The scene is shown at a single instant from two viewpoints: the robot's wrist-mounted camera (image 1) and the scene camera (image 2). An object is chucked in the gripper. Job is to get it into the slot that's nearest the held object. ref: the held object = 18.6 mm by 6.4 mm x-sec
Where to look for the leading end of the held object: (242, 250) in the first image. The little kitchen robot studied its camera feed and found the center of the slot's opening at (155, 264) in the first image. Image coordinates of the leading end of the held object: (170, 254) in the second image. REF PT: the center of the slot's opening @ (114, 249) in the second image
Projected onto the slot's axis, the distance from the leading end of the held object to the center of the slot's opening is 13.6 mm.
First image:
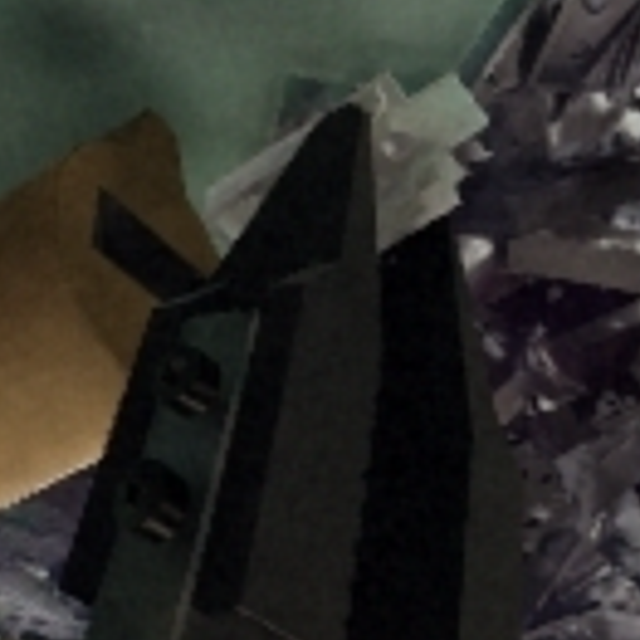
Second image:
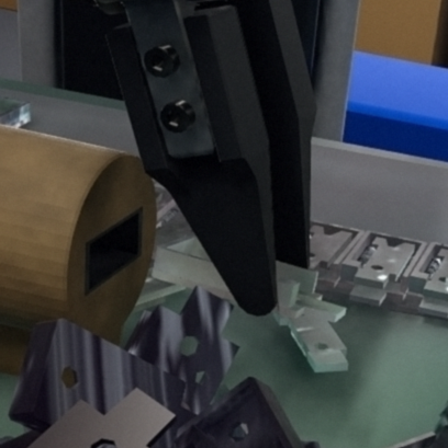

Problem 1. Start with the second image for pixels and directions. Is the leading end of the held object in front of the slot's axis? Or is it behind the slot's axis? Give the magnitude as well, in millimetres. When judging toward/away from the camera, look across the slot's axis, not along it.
in front, 4 mm

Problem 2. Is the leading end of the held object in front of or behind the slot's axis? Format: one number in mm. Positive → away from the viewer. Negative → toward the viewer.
-4

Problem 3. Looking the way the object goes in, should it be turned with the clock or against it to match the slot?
Against it

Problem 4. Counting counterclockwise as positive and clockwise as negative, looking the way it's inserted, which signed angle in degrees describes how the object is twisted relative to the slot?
-11°

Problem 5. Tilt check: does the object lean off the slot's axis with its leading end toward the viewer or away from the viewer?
toward

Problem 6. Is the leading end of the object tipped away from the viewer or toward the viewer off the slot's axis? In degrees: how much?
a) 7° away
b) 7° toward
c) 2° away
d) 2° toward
d

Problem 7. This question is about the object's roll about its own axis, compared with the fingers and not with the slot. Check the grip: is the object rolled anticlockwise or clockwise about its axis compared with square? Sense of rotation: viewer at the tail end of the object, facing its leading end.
clockwise

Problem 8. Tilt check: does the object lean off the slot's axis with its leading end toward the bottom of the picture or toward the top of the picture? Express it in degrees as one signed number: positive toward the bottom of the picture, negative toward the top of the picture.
-3

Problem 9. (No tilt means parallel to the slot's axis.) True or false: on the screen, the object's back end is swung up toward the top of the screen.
False
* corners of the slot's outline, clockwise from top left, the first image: (107, 196), (203, 277), (202, 331), (100, 248)
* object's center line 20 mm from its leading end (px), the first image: (360, 176)
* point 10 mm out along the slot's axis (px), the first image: (208, 234)
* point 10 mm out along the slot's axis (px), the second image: (159, 259)
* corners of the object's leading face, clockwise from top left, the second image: (155, 246), (190, 234), (184, 262), (149, 276)
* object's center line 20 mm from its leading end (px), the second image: (261, 281)
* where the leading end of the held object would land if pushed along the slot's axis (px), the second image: (108, 240)
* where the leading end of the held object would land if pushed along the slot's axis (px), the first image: (167, 291)

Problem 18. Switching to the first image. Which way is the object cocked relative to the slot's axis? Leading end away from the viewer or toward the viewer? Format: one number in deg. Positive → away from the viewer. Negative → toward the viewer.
-3

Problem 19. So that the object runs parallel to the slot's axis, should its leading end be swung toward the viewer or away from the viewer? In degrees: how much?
away, 3°
